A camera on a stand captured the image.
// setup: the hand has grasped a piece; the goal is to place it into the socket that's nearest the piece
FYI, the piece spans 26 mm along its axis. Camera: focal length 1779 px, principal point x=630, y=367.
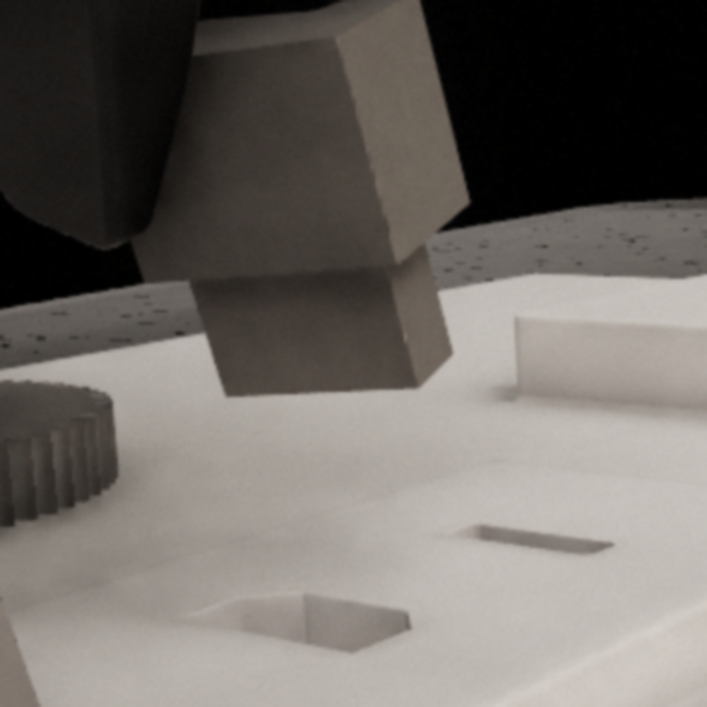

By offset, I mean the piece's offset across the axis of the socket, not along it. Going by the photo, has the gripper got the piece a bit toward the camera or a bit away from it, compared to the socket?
A bit toward the camera, 4.5 mm.

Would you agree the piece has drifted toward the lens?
Yes

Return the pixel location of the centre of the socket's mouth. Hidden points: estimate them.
x=304, y=617

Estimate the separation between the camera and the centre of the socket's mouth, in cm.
14.4 cm

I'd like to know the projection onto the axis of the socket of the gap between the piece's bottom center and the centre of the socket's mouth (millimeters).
20.1 mm

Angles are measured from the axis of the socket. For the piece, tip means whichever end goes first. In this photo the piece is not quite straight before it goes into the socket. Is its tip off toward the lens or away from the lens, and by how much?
Away from the lens, 12°

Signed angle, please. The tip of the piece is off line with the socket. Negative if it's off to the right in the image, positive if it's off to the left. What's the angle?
-12°

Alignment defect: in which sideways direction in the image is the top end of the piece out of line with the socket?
Left

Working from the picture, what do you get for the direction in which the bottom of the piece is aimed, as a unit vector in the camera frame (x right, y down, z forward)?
[0.20, 0.90, 0.38]

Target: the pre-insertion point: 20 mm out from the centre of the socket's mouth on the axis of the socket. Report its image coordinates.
x=287, y=366

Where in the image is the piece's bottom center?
x=345, y=369

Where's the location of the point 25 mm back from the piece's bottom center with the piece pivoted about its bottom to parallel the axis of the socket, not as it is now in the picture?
x=323, y=29

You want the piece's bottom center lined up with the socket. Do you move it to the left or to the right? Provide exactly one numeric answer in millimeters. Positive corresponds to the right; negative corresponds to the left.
-4.3

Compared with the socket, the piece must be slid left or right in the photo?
Left

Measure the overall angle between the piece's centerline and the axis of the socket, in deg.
16°

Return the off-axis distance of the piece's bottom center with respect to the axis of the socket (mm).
6.2 mm
